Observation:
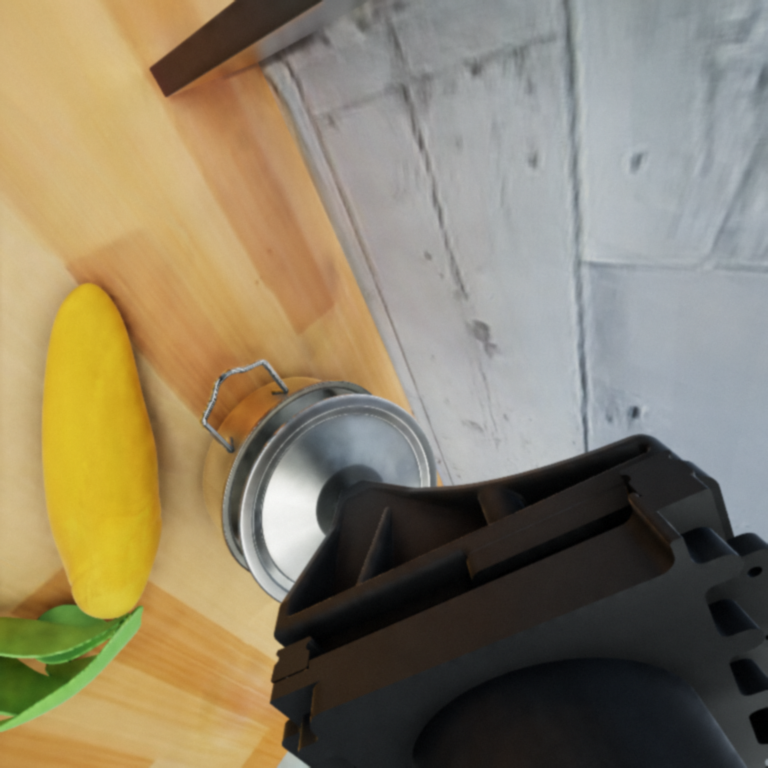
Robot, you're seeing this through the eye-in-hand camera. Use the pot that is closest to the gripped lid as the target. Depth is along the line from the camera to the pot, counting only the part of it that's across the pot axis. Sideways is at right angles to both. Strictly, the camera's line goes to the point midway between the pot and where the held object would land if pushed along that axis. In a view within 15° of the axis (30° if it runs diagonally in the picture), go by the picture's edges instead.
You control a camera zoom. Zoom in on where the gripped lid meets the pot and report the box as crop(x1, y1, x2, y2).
crop(130, 320, 470, 660)
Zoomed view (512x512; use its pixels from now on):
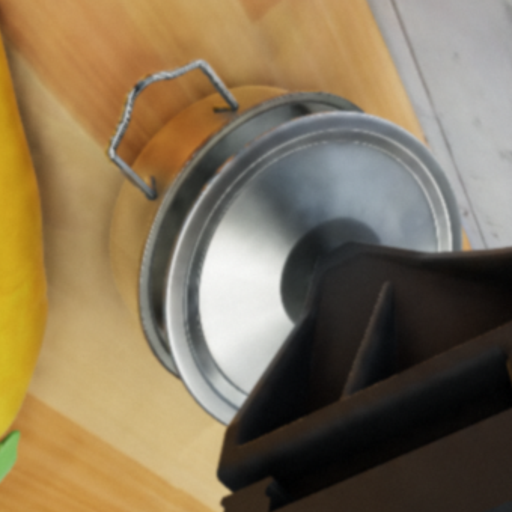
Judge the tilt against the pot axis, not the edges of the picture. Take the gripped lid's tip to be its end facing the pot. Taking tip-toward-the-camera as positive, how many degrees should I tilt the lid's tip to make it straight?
18 degrees
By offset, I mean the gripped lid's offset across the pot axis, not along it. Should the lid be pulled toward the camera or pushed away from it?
pulled
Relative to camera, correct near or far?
Near
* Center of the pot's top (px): (289, 242)
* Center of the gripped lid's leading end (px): (330, 272)
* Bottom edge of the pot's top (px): (197, 389)
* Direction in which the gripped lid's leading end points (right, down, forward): [-0.53, -0.07, 0.85]
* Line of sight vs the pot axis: 46 degrees
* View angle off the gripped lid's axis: 34 degrees
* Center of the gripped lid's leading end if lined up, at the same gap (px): (325, 264)
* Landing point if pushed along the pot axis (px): (294, 250)
